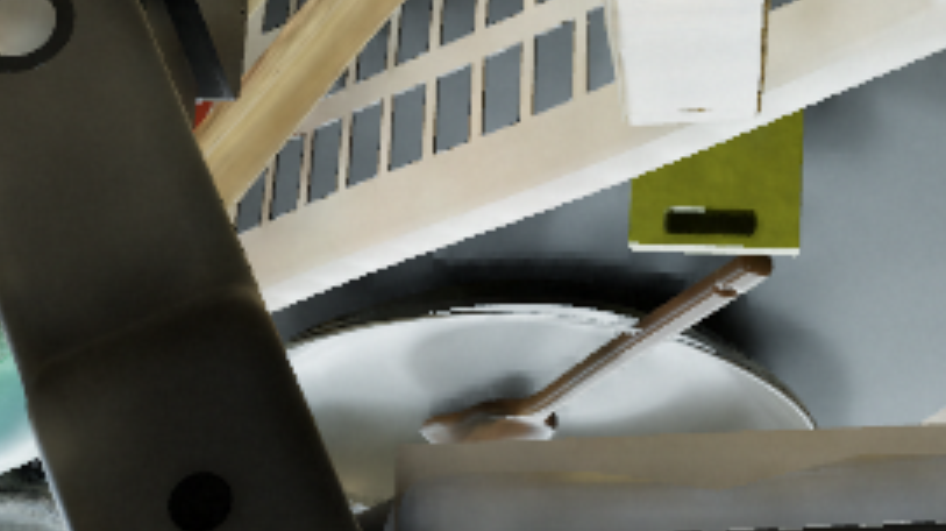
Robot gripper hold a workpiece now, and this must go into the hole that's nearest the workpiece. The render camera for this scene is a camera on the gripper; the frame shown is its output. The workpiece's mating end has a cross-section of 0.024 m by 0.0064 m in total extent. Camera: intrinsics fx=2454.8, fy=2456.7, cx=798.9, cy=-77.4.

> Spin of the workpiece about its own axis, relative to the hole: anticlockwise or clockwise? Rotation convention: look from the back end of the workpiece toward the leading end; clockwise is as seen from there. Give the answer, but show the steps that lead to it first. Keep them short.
Across its leading end, its midline runs from (622, 108) to (756, 101)
Matched to the hole, that would run from (622, 102) to (756, 107)
So it's rolled about 5° anticlockwise
=> Anticlockwise
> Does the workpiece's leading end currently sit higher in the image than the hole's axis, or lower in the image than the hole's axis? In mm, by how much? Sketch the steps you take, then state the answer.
Leading end at (689, 105), hole at (709, 221)
Gap along the axis ≈ 228.3 mm
Pushed straight in, it lands at (712, 198)
Its miss has a component of 23.3 px toward the top of the picture
Scale that way ≈ 3.83 px/mm
Offset = 23.3 / 3.83 = 6.1 mm
=> Higher, 6.1 mm
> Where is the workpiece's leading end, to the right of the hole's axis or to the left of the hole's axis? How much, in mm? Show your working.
Leading end at (689, 105), hole at (709, 221)
Gap along the axis ≈ 228.3 mm
Pushed straight in, it lands at (712, 198)
Its miss has a component of 2.9 px to the right
Scale that way ≈ 3.81 px/mm
Offset = 2.9 / 3.81 = 0.8 mm
=> Right, 0.8 mm
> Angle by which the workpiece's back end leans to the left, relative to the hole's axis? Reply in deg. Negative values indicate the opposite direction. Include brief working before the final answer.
Leading end at (689, 105)
50 mm back along its center line: (692, 65)
If it were straight, that would be at (681, 69)
The difference has a component of 11.9 px to the right
At about 6.61 px/mm, that's 11.9 / 6.61 = 1.8 mm
Its back end leans asin(1.8 / 50) = 2° that way, so its leading end points to the left
=> -2
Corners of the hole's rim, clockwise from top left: (663, 206), (757, 209), (756, 236), (662, 233)
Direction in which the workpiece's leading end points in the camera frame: [-0.05, 0.19, 0.98]
